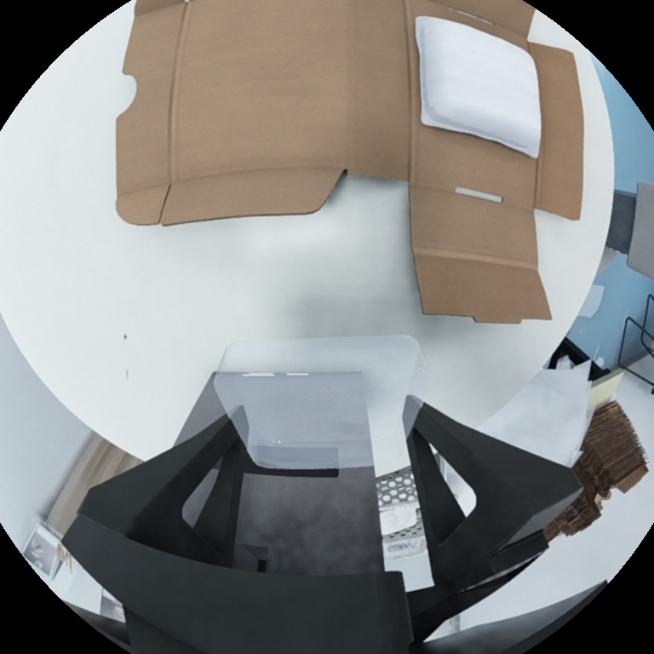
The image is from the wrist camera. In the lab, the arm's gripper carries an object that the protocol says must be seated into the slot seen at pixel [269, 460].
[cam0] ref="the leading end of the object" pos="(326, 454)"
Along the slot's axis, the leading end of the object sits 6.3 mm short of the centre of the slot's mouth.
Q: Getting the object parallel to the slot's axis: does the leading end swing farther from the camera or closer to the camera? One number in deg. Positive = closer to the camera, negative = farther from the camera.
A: 8
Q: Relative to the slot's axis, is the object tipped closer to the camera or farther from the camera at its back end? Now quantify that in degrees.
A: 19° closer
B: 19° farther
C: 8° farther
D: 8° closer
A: D
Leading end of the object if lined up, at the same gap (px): (267, 453)
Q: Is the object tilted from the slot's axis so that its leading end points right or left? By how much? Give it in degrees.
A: 1° right
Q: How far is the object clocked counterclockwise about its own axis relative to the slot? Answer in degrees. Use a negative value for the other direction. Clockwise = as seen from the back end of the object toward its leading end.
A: 2
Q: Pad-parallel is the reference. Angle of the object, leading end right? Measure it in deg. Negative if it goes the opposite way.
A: 0
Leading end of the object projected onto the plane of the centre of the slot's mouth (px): (327, 461)
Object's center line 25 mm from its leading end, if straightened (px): (324, 424)
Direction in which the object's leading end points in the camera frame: [0.02, 0.80, 0.60]
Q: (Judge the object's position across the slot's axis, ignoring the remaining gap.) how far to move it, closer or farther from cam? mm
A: farther, 8 mm
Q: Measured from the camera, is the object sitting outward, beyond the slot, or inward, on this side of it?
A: Inward
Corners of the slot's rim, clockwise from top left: (213, 440), (338, 447), (338, 477), (203, 467)
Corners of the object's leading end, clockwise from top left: (266, 441), (386, 437), (391, 464), (263, 468)
